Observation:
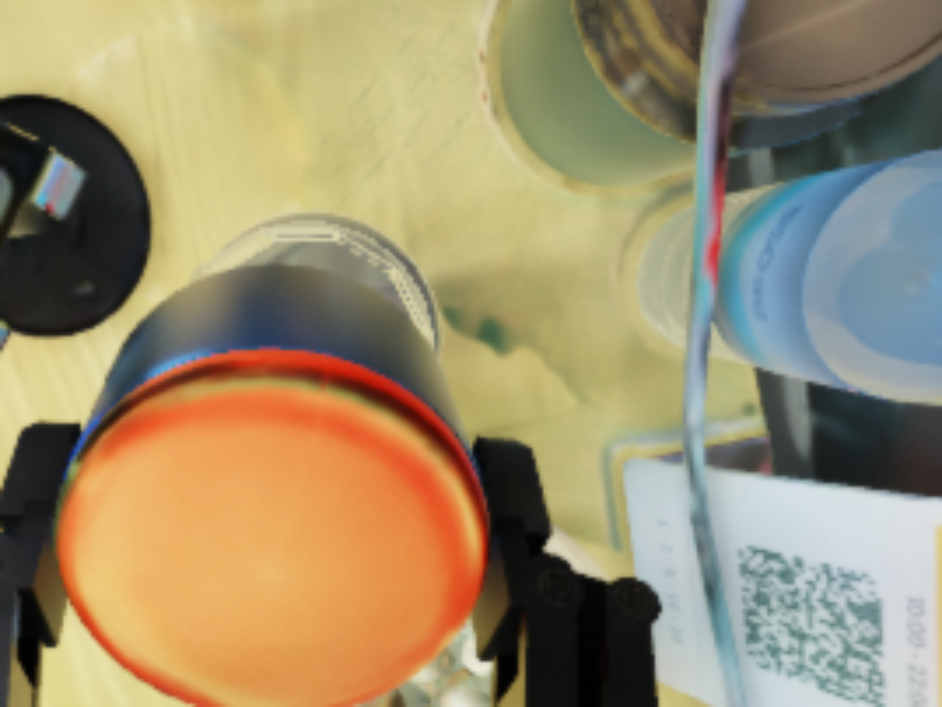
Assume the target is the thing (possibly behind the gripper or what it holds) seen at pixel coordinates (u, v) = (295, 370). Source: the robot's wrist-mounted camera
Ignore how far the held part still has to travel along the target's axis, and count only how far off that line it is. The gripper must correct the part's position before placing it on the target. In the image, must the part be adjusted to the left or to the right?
To the right
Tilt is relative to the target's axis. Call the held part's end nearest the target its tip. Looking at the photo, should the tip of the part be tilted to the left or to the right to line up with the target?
To the right.
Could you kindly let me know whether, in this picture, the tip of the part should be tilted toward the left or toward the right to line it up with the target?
The tip should be tilted toward the right.
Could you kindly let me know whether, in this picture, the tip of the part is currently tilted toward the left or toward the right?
The tip is tilted toward the left.
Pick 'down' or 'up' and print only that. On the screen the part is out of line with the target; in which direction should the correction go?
up
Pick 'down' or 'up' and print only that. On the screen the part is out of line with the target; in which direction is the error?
down
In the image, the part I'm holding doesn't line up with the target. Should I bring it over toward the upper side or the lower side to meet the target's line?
upper
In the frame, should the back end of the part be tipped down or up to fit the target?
up
